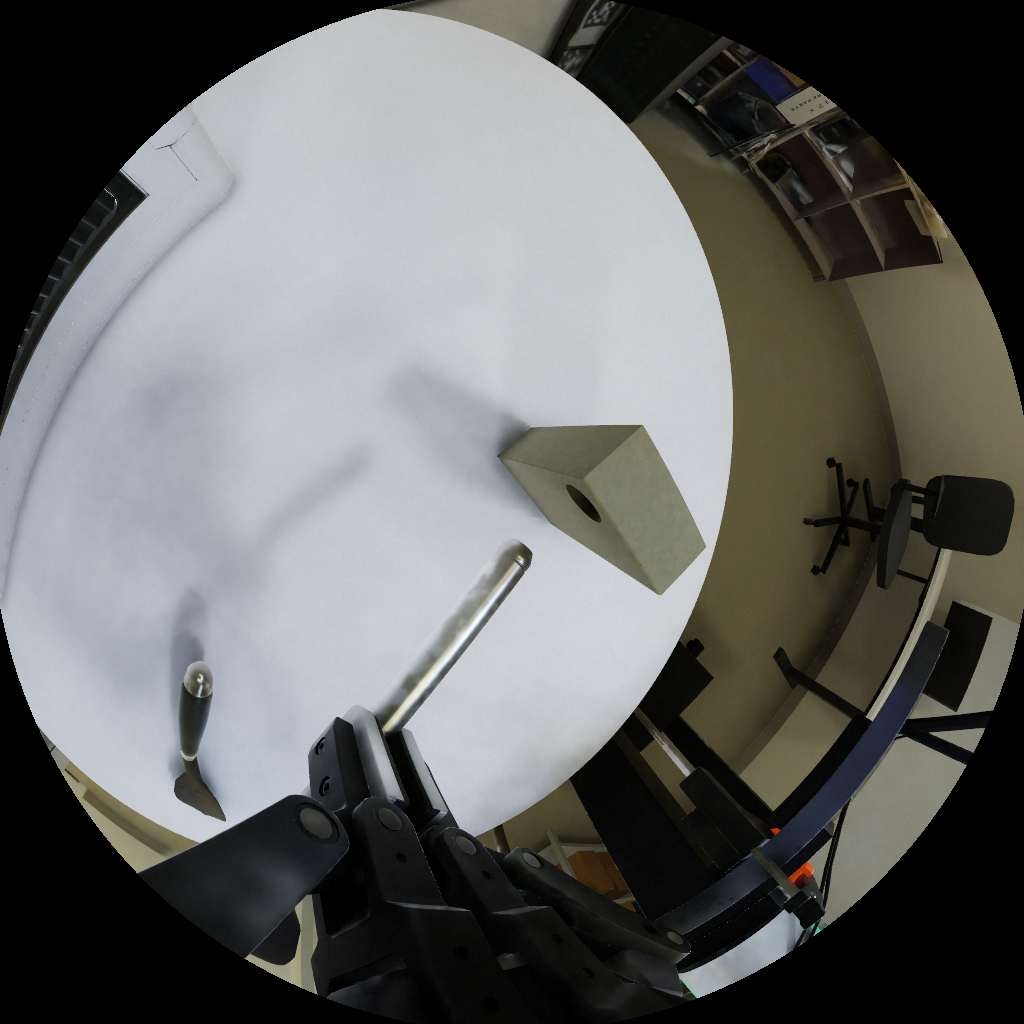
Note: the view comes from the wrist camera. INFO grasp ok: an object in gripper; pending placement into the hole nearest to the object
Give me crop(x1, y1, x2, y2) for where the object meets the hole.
crop(380, 400, 660, 680)
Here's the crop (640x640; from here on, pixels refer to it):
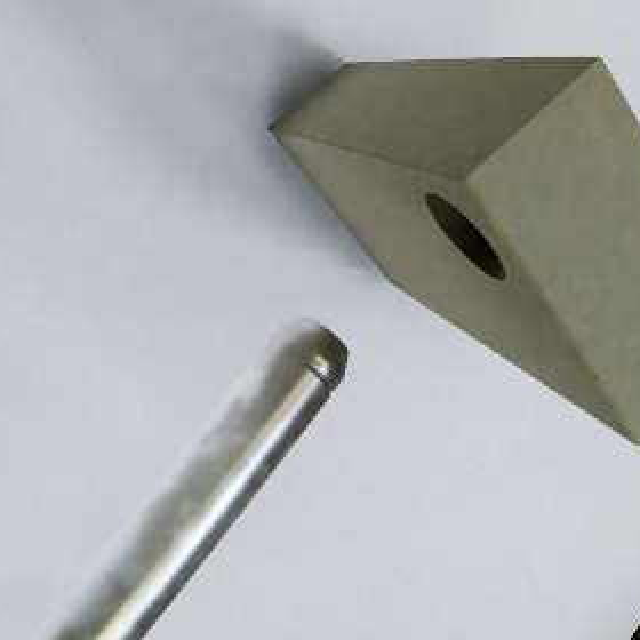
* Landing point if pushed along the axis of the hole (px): [450, 221]
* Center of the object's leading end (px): [328, 329]
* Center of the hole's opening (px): [464, 237]
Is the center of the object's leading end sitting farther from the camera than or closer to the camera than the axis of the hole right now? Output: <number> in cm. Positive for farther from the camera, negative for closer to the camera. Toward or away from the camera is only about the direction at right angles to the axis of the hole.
0.05
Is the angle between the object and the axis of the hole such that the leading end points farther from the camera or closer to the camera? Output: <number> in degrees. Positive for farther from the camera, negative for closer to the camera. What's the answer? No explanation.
16
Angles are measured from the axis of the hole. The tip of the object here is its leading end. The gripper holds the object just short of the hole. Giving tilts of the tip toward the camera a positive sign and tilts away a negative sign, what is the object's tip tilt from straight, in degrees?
-16°
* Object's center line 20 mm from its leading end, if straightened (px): [212, 429]
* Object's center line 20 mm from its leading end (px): [237, 452]
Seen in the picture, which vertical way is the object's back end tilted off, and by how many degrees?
Down, 12°
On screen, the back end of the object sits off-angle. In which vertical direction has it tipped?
Down
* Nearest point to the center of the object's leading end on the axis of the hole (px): [342, 346]
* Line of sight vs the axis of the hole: 77°
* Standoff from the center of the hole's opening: 2.17 cm
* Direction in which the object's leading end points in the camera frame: [0.57, -0.74, 0.36]
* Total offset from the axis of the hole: 0.29 cm
